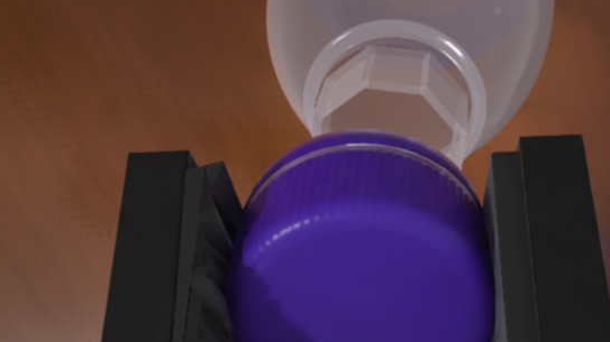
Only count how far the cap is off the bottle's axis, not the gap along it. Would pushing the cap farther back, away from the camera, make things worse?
No
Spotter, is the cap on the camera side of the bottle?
Yes
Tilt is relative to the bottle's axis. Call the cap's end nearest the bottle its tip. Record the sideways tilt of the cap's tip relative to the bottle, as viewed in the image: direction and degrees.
Left, 5.2°
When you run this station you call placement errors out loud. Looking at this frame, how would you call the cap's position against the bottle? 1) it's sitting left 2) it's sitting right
1
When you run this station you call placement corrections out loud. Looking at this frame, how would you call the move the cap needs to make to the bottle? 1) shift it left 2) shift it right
2
